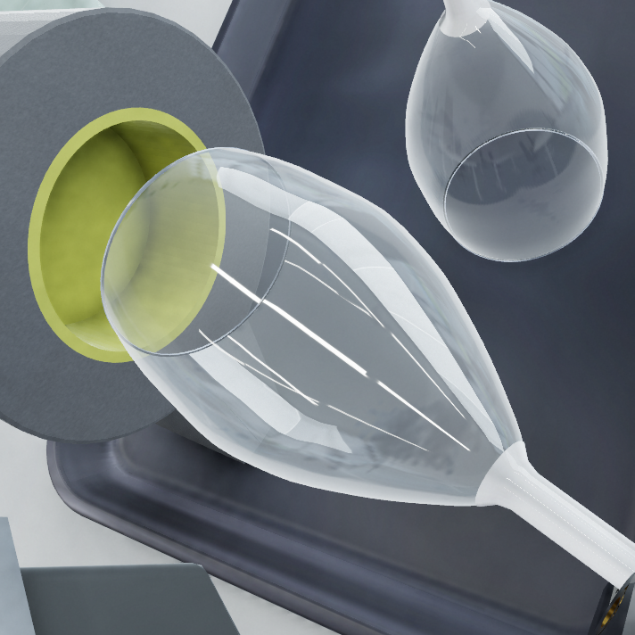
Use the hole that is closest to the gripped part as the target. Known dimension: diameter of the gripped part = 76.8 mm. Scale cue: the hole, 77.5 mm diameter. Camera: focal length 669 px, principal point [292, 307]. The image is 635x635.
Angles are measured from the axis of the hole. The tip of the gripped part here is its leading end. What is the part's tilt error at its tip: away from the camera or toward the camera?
The tip is off by 5.6° away from the camera.
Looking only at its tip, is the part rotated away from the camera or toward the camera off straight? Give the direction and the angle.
Away from the camera, 5.6°
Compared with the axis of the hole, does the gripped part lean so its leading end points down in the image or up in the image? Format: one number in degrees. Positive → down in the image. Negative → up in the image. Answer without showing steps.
-16.1
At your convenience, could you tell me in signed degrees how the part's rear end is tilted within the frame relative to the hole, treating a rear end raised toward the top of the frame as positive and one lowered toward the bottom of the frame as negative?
-16.1°
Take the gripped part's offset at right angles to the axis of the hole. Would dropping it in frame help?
No
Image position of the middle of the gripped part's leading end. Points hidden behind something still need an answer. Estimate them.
[204, 257]
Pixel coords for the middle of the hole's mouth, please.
[141, 239]
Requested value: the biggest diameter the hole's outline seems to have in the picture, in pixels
233 px
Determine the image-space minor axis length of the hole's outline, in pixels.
175 px
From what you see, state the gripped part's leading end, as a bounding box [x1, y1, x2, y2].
[99, 146, 289, 355]
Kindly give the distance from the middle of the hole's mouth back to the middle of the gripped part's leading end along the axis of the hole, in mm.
29 mm
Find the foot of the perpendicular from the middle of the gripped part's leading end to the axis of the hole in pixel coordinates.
[205, 255]
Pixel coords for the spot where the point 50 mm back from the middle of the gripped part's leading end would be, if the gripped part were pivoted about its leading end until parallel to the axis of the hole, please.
[339, 290]
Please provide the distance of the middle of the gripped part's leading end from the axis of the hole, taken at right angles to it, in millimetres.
1 mm
